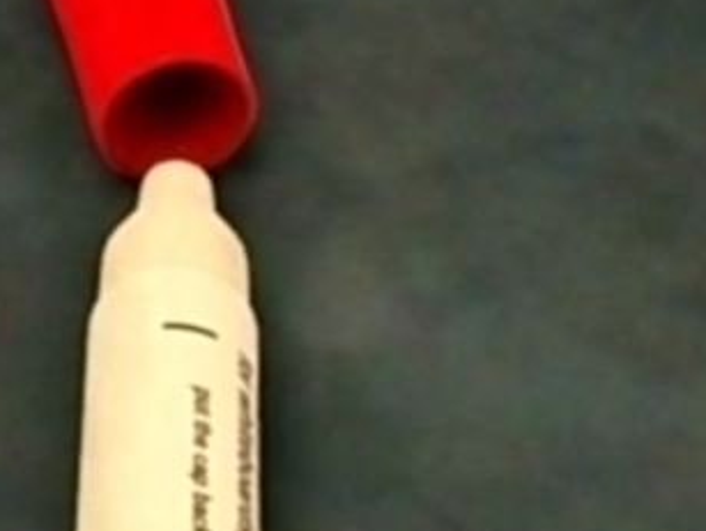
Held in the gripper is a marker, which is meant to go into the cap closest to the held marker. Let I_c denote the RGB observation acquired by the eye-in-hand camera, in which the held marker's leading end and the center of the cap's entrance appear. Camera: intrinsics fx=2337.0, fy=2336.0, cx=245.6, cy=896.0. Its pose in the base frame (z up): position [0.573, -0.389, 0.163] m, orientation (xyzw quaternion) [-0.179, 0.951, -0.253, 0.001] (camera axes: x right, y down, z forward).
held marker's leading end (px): (177, 151)
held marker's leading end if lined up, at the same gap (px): (180, 132)

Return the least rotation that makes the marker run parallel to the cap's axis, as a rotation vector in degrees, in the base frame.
[-7, -5, 14]

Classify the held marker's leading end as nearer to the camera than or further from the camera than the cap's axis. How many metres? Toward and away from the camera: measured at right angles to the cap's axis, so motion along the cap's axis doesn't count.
further, 0.002 m

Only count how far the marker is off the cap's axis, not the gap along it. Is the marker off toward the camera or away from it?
away

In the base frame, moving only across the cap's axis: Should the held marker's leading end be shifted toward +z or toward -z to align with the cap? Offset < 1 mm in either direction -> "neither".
+z

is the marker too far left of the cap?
yes

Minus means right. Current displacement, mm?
1 mm
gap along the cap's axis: 0.002 m

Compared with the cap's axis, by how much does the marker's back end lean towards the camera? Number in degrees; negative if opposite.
12

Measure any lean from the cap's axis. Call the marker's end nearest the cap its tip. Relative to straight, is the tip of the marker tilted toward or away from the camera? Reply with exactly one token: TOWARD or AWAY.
AWAY
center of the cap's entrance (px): (176, 120)
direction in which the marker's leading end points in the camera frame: [0.00, -0.80, 0.61]

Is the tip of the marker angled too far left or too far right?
Too far right

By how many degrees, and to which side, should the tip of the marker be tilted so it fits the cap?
11° to the left
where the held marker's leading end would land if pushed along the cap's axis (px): (174, 139)
